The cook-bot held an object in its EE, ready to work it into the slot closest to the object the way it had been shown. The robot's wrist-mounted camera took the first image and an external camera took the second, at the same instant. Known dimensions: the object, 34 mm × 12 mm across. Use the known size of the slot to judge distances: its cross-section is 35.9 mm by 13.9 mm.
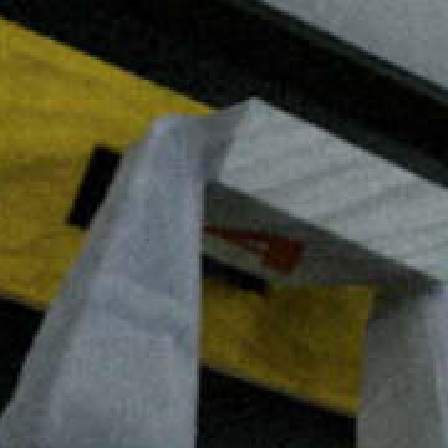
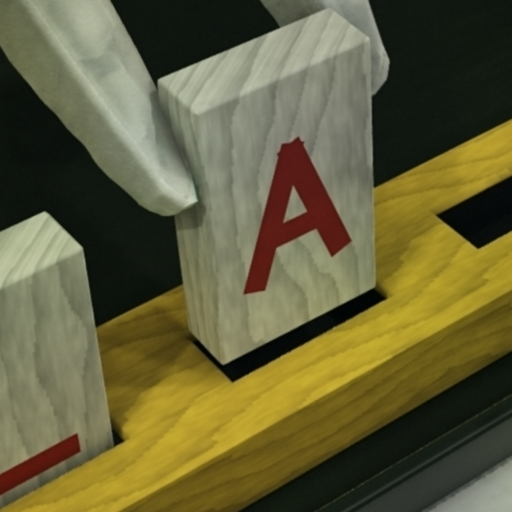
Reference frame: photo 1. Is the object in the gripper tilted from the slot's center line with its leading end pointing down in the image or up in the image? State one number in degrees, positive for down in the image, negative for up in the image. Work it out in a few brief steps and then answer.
Leading end at [207, 216]
50 mm back along its center line: [332, 196]
If it were straight, that would be at [328, 190]
The difference has a component of 6.0 px down in the image
At about 7.67 px/mm, that's 6.0 / 7.67 = 0.8 mm
Its rear end leans asin(0.8 / 50) = 1° that way, so its leading end points up in the image
Answer: -1

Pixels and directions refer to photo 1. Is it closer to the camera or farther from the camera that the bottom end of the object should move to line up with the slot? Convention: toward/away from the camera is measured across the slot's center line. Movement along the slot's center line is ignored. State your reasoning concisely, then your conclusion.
Photo 1: leading end at [207, 216], slot at [183, 221]
Photo 2: leading end at [283, 309], slot at [290, 316]
Let g be the gap along the axis, d the offset away from photo 1's camera, and s the offset downward in photo 1
s ≈ 0.0 mm
In photo 1 it looks 4.1 mm out along the axis: 0.3 g + 0.95 d = 4.1
In photo 2 it looks 1.3 mm out along the axis: 0.72 g - 0.63 d + 0.28 s = 1.3
Solving: g = 4.4 mm, d = 2.9 mm
Answer: closer

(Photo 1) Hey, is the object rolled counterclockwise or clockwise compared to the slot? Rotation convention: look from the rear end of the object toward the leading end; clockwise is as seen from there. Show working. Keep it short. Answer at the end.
Across its leading end, its midline runs from [194, 250] to [221, 183]
Matched to the slot, that would run from [195, 251] to [219, 182]
So it's rolled about 2° clockwise
Answer: clockwise
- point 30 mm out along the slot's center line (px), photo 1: [244, 208]
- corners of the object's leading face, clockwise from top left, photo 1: [127, 141], [309, 222], [284, 288], [98, 210]
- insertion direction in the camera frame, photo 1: [-0.45, 0.12, 0.88]
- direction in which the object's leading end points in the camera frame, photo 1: [-0.46, 0.11, 0.88]
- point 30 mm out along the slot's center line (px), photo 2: [284, 191]
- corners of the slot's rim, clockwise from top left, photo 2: [187, 337], [344, 255], [390, 295], [232, 381]
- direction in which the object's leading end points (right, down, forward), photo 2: [0.02, 0.74, 0.67]
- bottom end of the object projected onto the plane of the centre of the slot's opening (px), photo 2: [284, 326]
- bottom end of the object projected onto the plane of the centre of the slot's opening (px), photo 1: [199, 218]
